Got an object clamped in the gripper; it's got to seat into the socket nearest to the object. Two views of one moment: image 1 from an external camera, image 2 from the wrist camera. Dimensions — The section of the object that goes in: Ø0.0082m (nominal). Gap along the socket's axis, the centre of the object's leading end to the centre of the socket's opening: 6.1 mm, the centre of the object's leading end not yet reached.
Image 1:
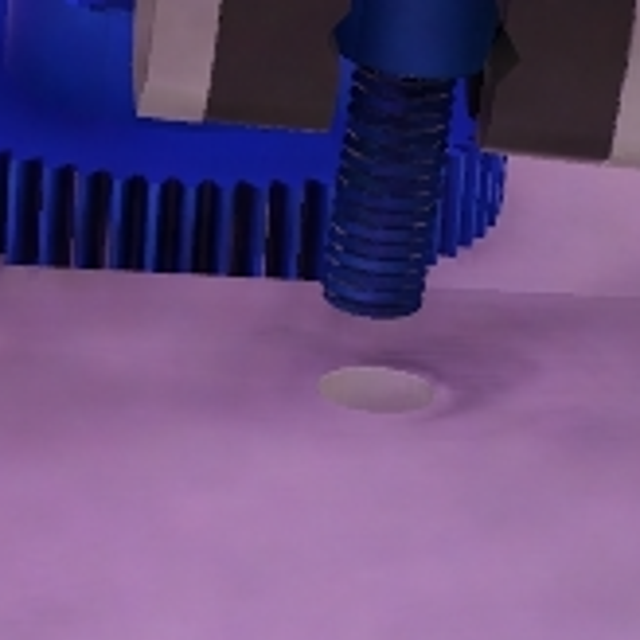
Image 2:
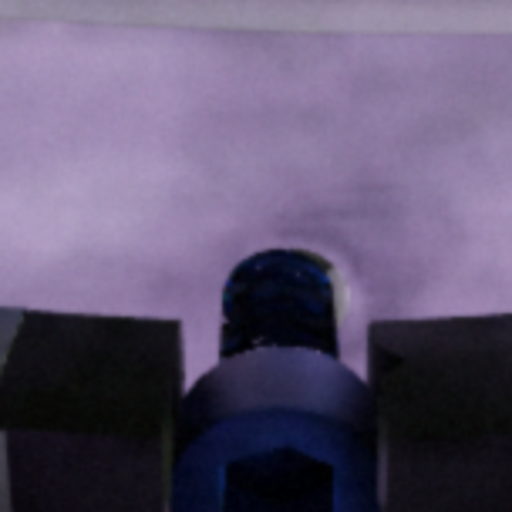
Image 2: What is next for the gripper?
Swing the object's rear end 3.2° to the left, pivoting on its leading end. Shift the object 1.1 mm to the right and 3.4 mm away from the viewer. Then push it straight in.
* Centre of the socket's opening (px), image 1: (376,388)
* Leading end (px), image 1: (370,298)
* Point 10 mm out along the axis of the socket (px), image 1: (387,268)
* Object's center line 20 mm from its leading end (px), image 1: (405,56)
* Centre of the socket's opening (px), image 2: (291,299)
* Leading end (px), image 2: (278,293)
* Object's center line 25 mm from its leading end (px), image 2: (275,476)
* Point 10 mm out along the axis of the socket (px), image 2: (284,356)
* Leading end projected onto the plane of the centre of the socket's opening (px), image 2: (282,260)
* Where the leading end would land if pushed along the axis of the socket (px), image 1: (364,371)
